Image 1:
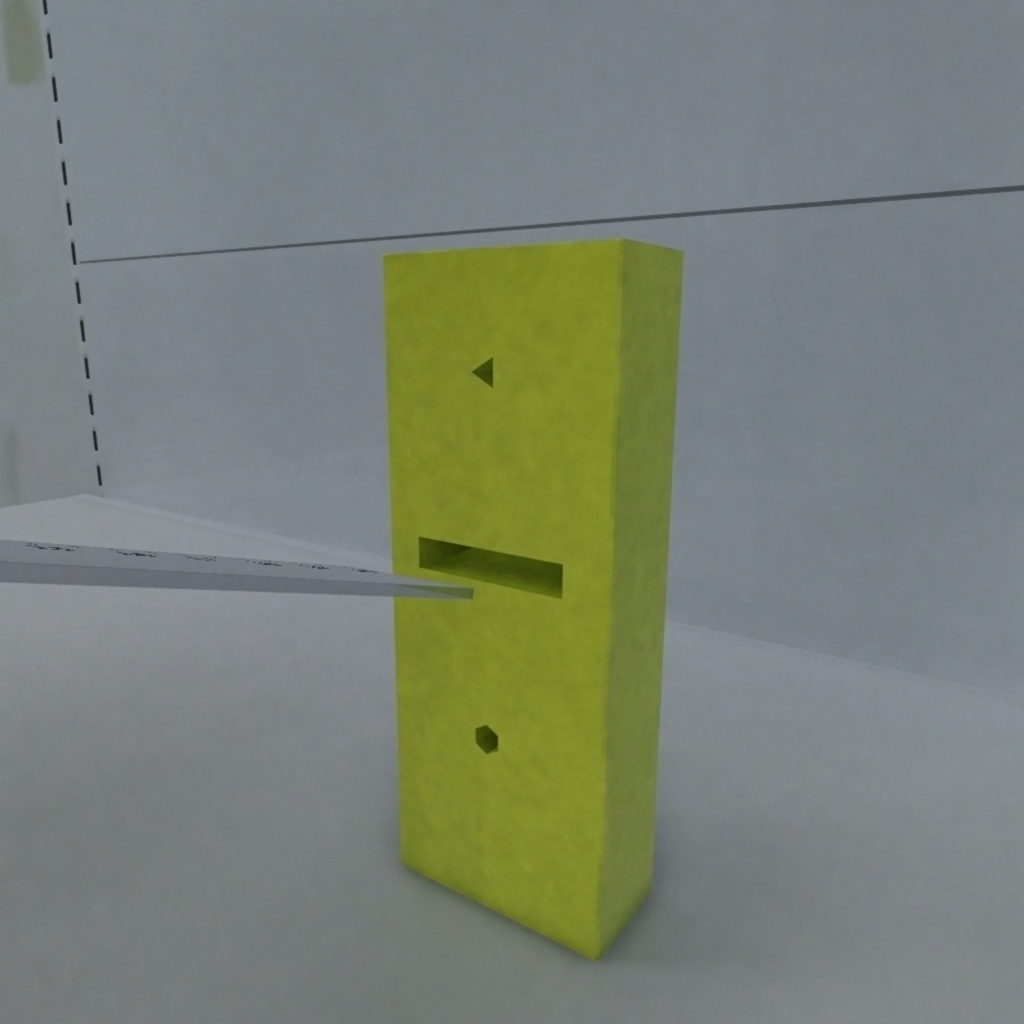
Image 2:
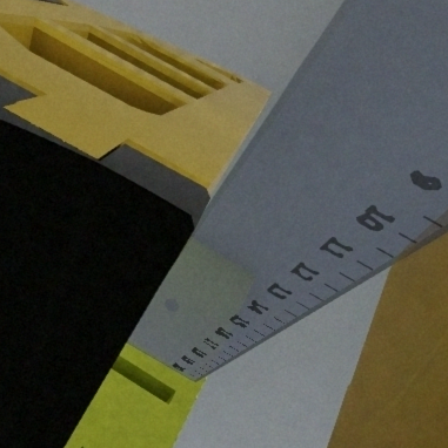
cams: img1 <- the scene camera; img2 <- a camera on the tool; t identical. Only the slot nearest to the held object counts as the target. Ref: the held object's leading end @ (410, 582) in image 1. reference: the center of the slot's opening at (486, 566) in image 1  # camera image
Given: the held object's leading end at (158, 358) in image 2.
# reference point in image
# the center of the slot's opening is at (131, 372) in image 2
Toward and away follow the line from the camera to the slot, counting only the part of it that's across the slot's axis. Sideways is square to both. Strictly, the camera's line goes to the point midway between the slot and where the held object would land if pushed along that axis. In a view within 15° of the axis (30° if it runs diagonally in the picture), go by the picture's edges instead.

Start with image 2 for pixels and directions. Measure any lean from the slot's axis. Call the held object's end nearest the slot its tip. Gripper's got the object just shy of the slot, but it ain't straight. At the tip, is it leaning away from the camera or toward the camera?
Away
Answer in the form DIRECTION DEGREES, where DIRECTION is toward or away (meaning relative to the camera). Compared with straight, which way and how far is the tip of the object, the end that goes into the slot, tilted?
away 17
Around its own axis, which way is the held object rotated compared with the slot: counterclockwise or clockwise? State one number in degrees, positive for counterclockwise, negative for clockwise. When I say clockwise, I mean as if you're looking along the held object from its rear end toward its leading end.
3
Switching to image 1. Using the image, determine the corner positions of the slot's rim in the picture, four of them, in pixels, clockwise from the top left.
(418, 536), (563, 564), (562, 599), (419, 567)
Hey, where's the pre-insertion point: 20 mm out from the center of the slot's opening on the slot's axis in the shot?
(412, 595)
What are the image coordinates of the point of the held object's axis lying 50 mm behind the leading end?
(121, 565)
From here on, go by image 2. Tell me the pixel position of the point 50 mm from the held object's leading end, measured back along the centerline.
(209, 311)
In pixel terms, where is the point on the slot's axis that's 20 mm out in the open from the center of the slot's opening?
(151, 343)
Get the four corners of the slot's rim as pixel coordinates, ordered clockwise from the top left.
(96, 340), (176, 390), (168, 404), (87, 353)
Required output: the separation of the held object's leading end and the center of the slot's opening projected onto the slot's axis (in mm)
16 mm
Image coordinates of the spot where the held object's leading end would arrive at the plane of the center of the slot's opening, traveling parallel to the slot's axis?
(142, 379)
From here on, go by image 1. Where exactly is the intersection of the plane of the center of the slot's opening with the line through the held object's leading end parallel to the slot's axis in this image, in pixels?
(467, 560)
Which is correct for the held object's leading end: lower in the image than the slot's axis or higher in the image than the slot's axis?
Higher
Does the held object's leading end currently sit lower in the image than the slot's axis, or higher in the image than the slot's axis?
Higher
